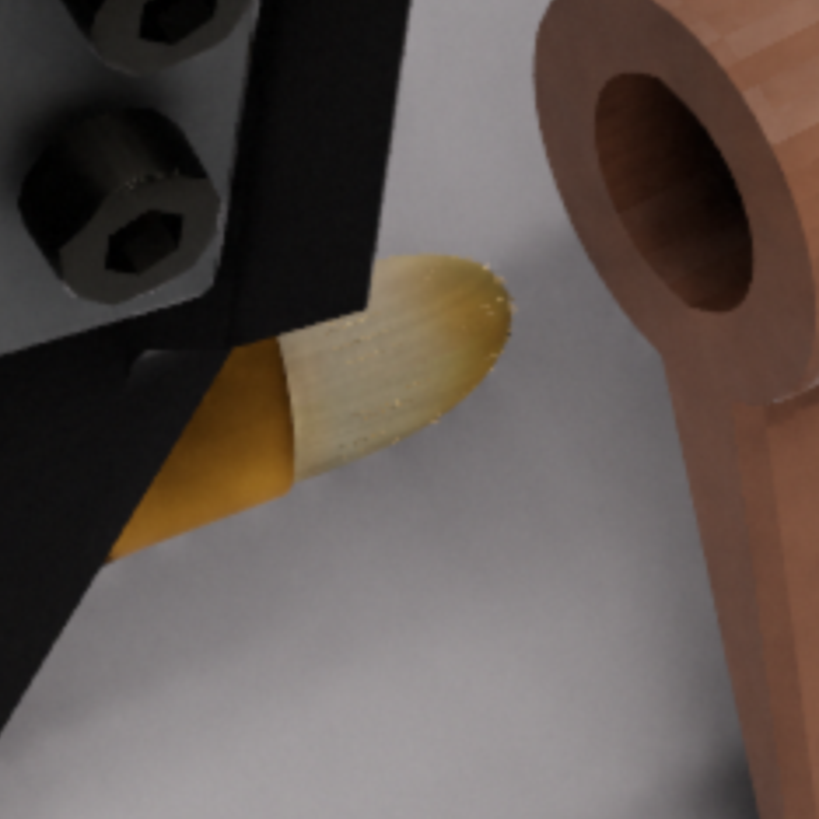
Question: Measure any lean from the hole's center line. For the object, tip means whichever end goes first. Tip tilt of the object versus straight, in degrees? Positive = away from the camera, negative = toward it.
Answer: -5°
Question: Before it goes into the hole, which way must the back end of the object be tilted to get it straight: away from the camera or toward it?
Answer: The back end must be tilted 5° toward the camera.
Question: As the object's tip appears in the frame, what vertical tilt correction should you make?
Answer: Tip tilted up
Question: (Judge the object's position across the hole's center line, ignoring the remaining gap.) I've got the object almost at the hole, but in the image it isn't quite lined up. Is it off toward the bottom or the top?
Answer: bottom
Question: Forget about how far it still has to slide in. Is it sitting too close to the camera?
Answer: No
